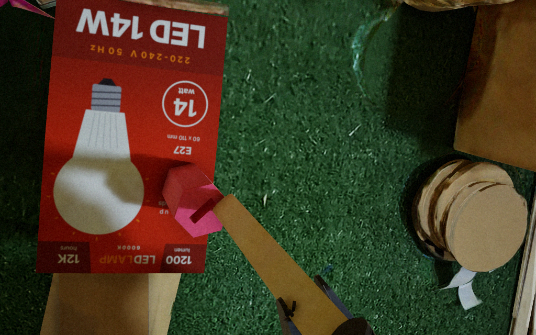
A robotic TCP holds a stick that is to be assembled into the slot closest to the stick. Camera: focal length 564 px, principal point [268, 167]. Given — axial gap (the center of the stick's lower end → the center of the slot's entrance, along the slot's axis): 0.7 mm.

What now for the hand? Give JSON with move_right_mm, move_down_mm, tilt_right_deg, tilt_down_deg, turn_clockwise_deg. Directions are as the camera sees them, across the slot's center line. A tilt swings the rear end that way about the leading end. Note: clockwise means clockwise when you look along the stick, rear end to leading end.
{"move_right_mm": -7.6, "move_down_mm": 3.0, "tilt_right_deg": -1, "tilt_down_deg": -1, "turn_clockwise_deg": -1}
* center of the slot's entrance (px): [202, 210]
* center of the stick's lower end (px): [222, 202]
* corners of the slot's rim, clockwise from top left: [188, 217], [210, 197], [216, 203], [194, 224]
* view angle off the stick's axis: 21°
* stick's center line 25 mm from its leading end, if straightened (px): [238, 221]
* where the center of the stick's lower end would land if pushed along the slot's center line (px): [221, 201]
